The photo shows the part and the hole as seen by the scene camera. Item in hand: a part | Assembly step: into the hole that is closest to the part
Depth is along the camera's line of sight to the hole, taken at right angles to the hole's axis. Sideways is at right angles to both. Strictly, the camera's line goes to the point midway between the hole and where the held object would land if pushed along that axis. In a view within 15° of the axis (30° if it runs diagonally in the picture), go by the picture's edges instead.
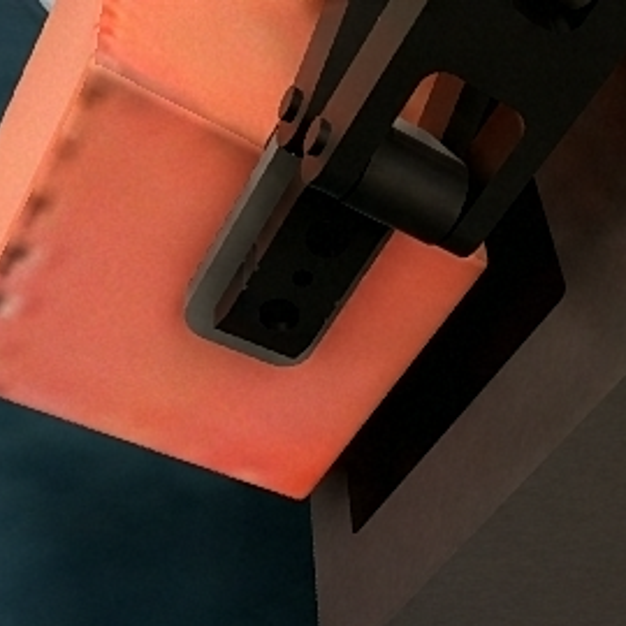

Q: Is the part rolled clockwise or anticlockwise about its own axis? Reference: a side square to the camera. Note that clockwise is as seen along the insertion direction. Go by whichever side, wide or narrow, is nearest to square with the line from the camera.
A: clockwise
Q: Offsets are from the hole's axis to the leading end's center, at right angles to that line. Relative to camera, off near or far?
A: Far
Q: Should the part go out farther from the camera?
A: No
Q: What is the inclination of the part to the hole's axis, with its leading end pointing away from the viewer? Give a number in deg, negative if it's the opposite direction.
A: -1
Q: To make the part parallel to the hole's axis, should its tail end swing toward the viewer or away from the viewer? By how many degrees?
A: toward, 1°
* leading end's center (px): [376, 273]
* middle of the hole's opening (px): [428, 294]
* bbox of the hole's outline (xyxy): [328, 60, 567, 537]
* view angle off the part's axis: 69°
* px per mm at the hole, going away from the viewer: 2.1
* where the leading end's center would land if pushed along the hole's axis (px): [402, 286]
